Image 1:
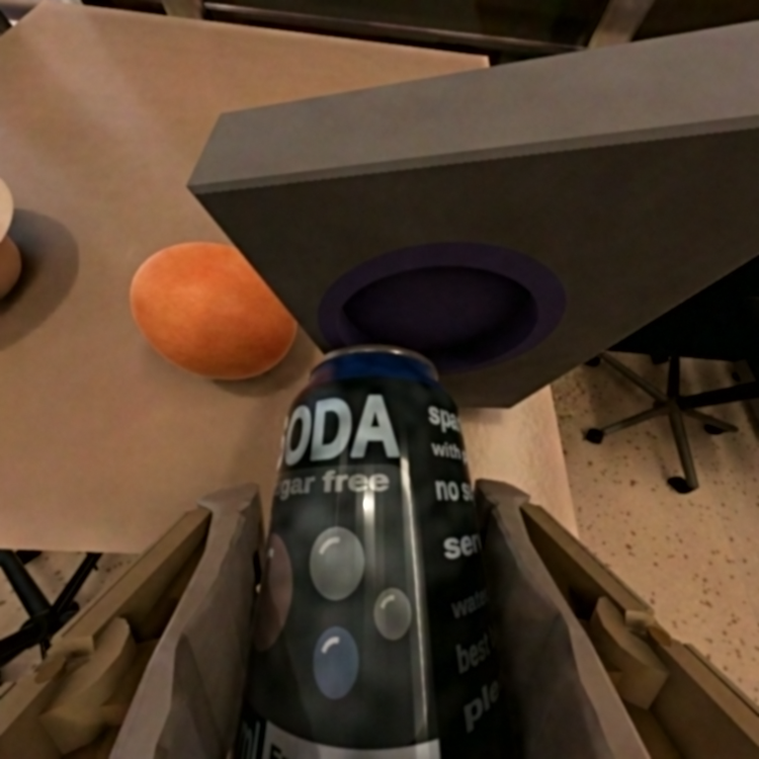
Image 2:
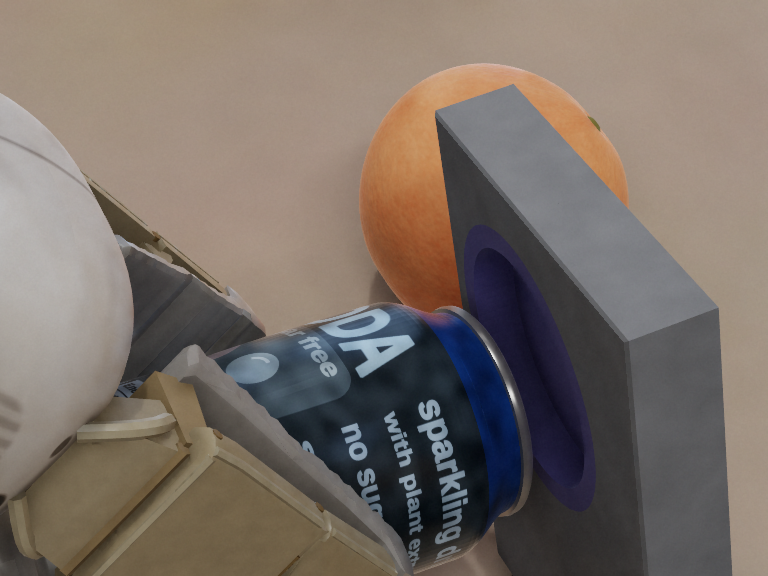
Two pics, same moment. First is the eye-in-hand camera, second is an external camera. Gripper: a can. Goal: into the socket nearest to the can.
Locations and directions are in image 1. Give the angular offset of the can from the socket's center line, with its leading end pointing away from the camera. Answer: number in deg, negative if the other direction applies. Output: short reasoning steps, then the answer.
If it were straight, the can would be seen about 71° from end-on
It's seen about 62° from end-on
Its tail end leans 71 - 62 = 9° toward the camera, so its leading end points away from the camera
So: 9
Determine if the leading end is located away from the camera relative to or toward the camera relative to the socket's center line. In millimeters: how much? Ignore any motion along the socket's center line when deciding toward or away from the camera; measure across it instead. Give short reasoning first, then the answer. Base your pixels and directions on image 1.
Image 1: leading end at [373, 380], socket at [429, 336]
Image 2: leading end at [479, 409], socket at [526, 368]
Let g be the gap along the axis, d the offset away from image 1's camera, and s the offset to the right in image 1
s ≈ -20.1 mm
In image 1 it looks 17.7 mm out along the axis: 0.87 g + 0.49 d + 0.07 s = 17.7
In image 2 it looks 5.5 mm across the axis (down is positive): 0.68 d + 0.73 s = 5.5
Solving: g = 5.3 mm, d = 29.7 mm
So: away, 29.7 mm
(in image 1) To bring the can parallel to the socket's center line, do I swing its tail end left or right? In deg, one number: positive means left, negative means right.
5
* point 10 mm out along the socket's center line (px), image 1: [429, 365]
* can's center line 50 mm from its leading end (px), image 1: [373, 510]
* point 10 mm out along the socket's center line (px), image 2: [488, 382]
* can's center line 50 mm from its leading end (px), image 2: [298, 469]
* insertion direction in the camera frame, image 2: [0.92, -0.33, 0.22]
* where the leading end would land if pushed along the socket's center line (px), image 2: [499, 402]
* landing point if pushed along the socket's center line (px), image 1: [374, 368]
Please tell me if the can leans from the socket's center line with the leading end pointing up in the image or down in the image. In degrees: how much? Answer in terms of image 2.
down, 2°
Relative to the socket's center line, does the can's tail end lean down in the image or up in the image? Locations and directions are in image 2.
up
